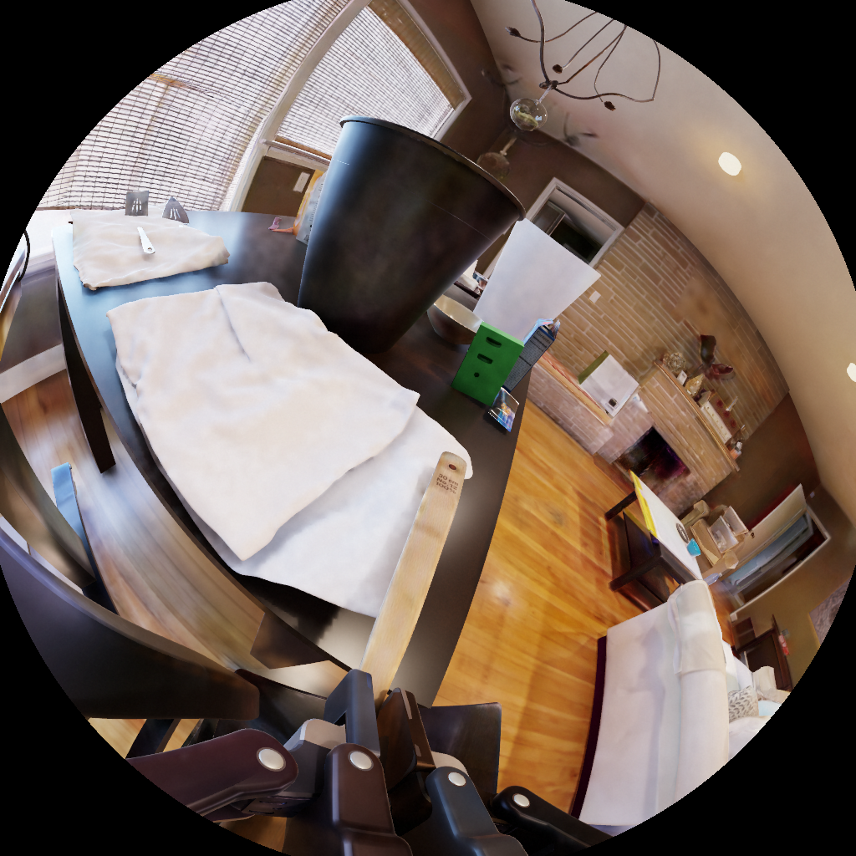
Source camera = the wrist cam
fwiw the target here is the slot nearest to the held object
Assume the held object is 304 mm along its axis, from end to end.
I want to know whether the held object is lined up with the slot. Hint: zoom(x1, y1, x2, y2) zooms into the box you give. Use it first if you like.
zoom(320, 310, 560, 550)
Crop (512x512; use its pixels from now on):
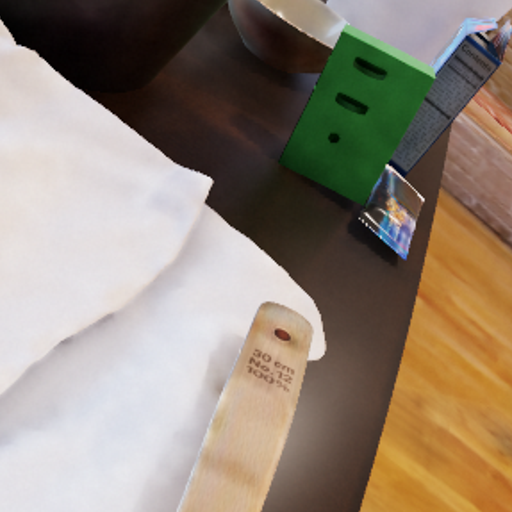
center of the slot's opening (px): [351, 104]
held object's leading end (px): [286, 314]
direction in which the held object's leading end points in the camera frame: [0.22, -0.38, 0.90]
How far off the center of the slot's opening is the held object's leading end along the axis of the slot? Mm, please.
Can't tell exactly at this size: probably 206 to 253 mm. A closer look would help.
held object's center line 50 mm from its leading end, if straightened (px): [256, 406]
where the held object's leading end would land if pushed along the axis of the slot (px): [349, 111]
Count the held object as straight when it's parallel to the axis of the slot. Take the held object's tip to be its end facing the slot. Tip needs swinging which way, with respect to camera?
Toward the camera.
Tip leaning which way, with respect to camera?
Away from the camera.
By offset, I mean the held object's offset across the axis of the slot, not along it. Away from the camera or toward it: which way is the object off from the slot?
away
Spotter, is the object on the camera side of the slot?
No
